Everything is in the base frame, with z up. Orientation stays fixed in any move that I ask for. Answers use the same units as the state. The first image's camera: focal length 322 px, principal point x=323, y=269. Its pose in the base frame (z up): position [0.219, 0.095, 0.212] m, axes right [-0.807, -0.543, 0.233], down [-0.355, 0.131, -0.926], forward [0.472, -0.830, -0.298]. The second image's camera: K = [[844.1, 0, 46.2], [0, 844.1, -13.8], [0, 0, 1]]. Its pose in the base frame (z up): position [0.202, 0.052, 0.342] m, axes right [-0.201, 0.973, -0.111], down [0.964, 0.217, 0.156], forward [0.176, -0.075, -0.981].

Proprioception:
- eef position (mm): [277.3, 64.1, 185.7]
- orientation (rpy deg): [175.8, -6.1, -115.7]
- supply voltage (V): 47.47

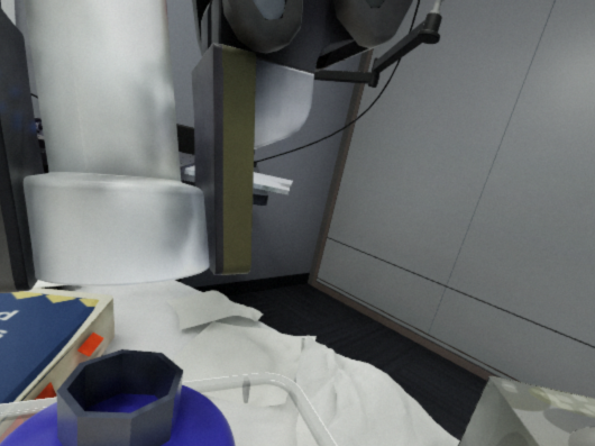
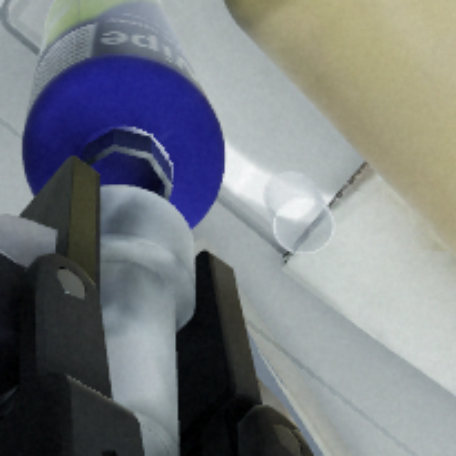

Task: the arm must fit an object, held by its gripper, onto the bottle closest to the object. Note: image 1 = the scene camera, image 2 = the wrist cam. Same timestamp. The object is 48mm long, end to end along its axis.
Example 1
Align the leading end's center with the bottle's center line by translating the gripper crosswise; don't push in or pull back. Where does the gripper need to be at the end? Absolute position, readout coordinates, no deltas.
[277.5, 63.6, 185.7]
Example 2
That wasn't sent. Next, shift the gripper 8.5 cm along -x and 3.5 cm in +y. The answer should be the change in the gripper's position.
[-85.0, 35.0, 0.0]
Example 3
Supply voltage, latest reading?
47.47 V
